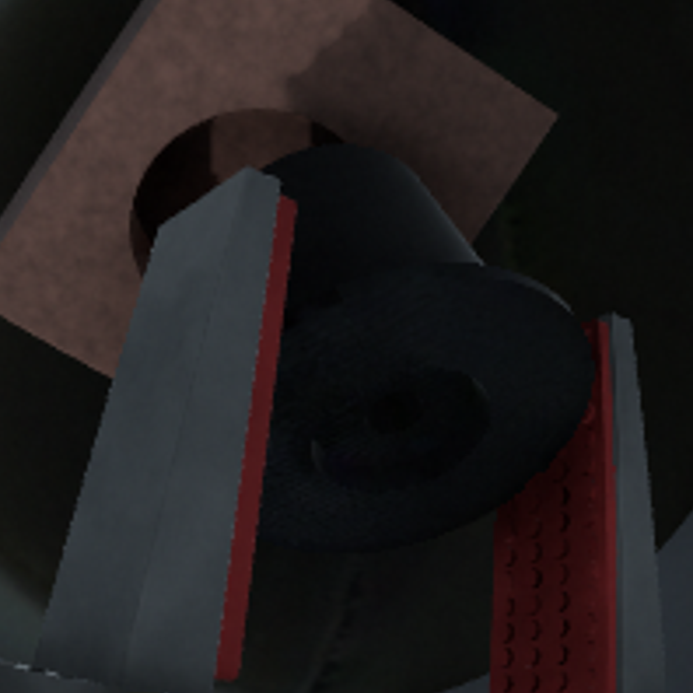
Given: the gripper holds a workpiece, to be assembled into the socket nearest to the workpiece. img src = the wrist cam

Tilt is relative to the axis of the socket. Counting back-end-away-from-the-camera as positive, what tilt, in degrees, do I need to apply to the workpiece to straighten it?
-15 degrees

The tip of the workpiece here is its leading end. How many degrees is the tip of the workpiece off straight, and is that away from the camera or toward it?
15°, toward the camera

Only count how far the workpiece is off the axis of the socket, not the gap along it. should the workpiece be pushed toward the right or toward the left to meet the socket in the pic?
toward the left
